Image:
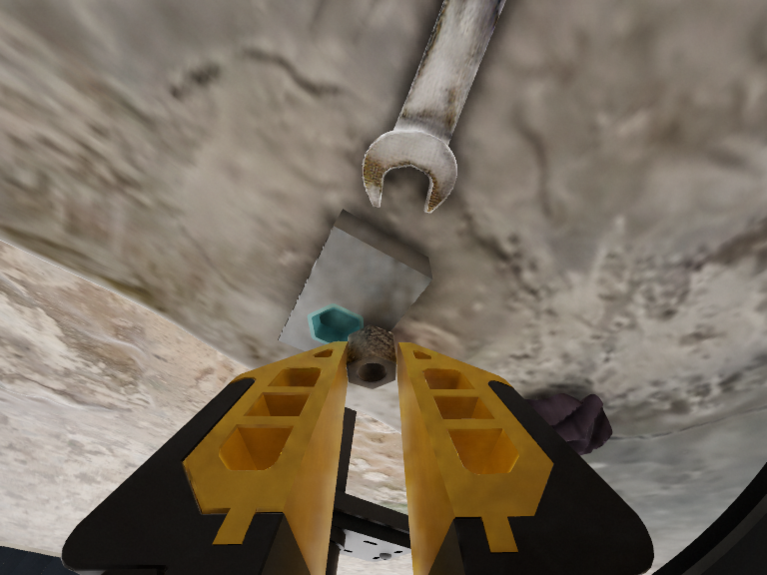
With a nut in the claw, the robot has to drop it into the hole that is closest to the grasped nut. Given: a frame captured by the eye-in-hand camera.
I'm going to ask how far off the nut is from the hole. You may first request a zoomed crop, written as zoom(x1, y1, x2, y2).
zoom(230, 260, 450, 480)
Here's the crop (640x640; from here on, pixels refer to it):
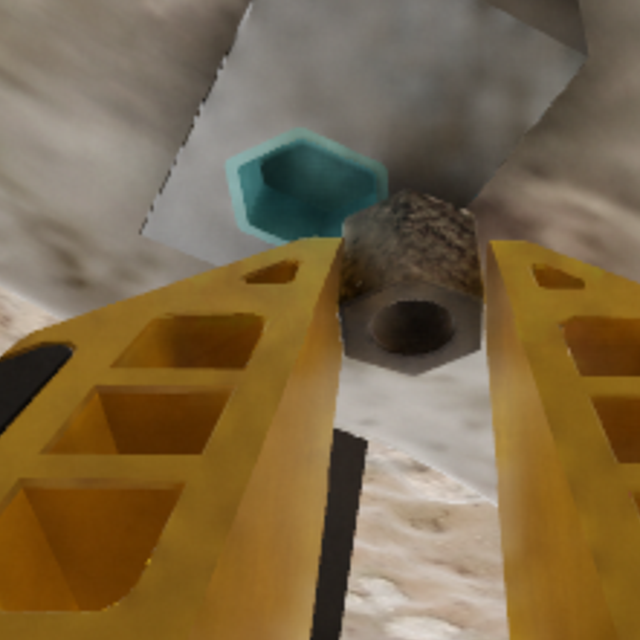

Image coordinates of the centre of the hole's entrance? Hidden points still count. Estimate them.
[309, 198]

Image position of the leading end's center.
[410, 243]

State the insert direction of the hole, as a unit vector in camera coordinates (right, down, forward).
[0.05, -0.56, 0.83]

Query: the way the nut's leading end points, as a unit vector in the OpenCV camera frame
[-0.06, -0.57, 0.82]

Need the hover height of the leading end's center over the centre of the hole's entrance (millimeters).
2.9 mm

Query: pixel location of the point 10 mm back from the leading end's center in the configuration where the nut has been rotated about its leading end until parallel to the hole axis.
[403, 302]

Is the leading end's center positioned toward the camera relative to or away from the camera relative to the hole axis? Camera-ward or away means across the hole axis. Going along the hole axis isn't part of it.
away

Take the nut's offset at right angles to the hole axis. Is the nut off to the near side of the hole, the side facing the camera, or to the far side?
far

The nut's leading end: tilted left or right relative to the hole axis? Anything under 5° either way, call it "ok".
left

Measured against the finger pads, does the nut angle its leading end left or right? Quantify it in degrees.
left, 2°

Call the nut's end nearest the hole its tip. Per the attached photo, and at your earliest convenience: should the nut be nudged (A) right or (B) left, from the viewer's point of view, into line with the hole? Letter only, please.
B

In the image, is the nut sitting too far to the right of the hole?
Yes
